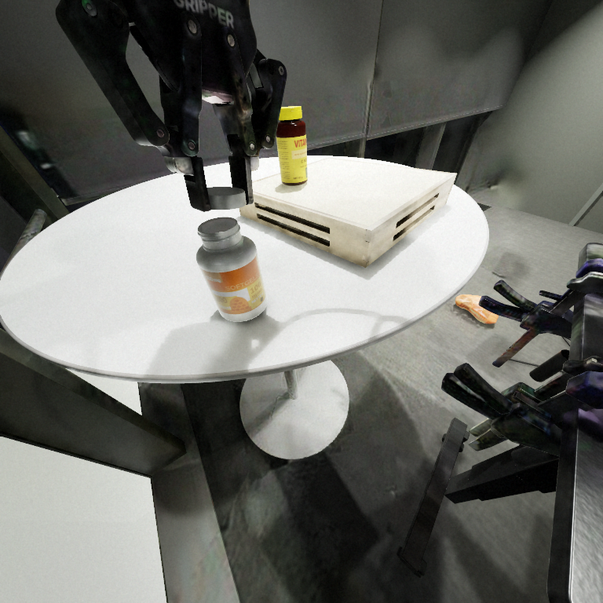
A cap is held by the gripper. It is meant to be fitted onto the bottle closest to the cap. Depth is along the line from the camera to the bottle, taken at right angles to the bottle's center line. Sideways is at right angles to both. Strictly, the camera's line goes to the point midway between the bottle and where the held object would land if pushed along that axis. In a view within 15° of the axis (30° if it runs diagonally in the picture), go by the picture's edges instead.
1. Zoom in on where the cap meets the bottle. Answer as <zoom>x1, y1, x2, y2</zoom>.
<zoom>170, 170, 280, 280</zoom>
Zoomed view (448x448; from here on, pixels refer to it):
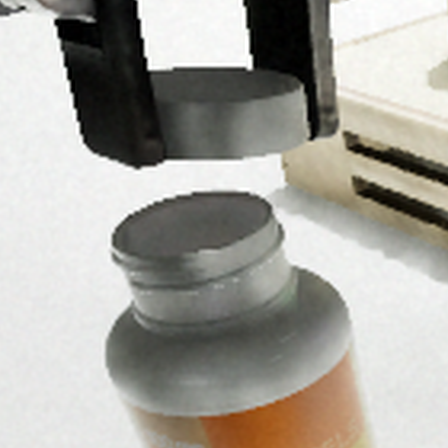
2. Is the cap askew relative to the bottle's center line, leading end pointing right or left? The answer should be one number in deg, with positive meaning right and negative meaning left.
-8
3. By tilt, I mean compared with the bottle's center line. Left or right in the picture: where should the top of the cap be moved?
Left
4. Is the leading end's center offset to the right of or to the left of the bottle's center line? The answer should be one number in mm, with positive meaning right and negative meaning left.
+10.1
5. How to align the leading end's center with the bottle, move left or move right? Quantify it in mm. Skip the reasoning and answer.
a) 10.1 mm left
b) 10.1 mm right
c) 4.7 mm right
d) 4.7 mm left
a
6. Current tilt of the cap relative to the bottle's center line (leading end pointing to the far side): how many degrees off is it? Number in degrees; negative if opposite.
-4
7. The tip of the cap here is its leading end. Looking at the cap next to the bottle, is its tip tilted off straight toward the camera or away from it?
Its tip is tilted off toward the camera.
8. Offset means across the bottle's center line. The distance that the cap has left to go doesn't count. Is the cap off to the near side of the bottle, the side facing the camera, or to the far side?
far
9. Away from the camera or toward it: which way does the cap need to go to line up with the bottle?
toward
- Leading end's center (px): (215, 137)
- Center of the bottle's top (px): (192, 221)
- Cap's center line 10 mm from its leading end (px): (208, 88)
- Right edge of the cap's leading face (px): (308, 133)
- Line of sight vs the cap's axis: 77°
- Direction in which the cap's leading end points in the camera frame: [-0.04, 0.81, 0.59]
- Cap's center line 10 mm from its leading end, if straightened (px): (201, 89)
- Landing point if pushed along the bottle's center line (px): (231, 189)
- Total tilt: 9°
